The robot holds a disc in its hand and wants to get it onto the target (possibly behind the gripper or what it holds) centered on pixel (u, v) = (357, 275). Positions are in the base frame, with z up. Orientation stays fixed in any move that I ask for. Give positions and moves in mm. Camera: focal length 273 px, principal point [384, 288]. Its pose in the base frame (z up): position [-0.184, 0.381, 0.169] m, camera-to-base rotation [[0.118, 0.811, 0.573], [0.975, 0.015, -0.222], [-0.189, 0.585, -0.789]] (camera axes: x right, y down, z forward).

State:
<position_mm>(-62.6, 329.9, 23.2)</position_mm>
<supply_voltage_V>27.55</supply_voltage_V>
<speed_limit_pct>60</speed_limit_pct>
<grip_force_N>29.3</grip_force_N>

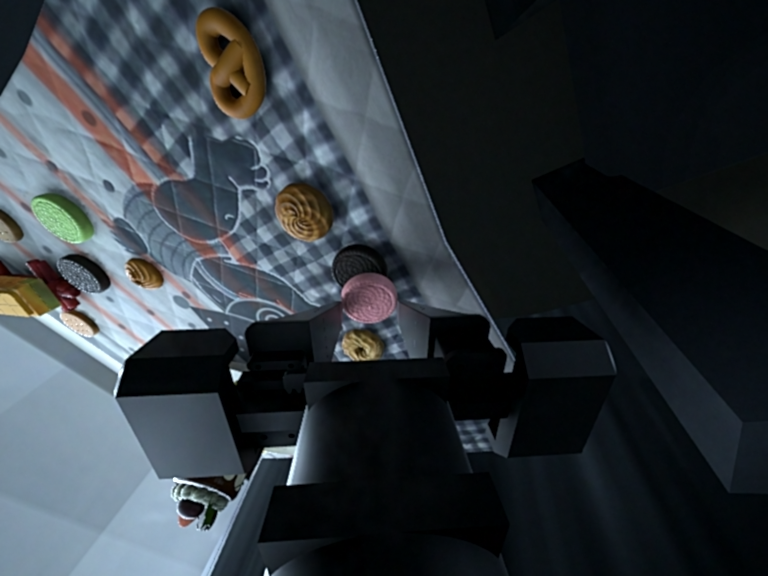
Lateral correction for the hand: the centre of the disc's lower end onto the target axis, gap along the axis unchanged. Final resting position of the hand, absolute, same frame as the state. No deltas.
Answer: (-74.4, 321.1, 23.2)
